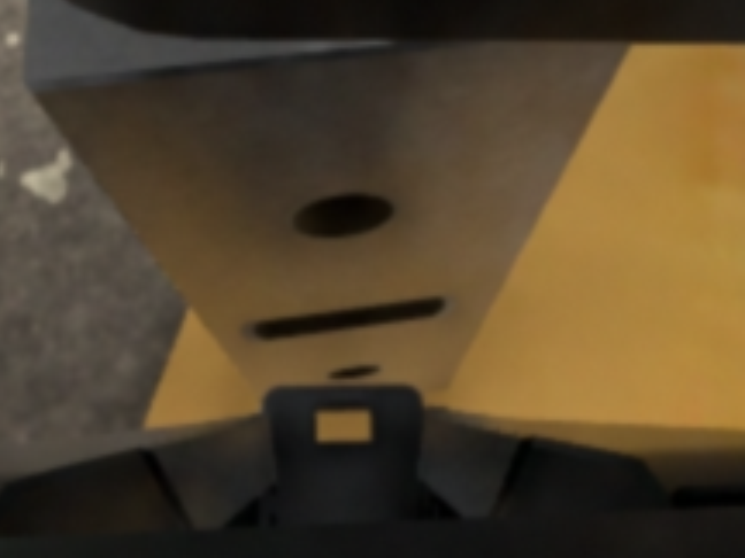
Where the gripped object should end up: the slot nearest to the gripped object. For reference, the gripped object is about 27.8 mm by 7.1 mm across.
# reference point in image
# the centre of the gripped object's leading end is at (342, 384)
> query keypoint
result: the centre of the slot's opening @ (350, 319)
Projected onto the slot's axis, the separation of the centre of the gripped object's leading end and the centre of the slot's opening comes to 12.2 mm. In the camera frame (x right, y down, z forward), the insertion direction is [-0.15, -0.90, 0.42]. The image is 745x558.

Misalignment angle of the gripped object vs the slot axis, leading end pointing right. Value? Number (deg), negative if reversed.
+6
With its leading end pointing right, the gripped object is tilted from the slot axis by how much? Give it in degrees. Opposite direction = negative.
+6
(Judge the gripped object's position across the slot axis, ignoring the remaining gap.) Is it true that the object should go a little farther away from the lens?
Yes
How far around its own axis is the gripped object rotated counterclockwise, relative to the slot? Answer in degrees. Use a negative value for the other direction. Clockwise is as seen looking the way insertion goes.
-10
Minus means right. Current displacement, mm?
2.5 mm
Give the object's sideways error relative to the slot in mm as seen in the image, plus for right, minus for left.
-2.5 mm
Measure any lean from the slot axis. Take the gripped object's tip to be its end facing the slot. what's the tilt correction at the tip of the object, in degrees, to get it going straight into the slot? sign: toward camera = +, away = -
-2°
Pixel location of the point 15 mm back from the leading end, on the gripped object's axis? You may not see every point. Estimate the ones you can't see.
(345, 490)
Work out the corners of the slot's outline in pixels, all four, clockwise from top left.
(247, 323), (448, 295), (442, 316), (258, 341)
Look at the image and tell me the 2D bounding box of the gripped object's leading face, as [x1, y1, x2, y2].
[263, 380, 418, 388]
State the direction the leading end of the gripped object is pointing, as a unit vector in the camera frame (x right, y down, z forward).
[-0.04, -0.92, 0.38]
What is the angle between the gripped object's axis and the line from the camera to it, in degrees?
81°
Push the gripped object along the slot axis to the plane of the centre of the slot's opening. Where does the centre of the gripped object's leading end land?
(333, 307)
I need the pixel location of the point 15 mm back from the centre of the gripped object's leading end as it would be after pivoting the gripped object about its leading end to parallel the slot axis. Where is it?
(356, 489)
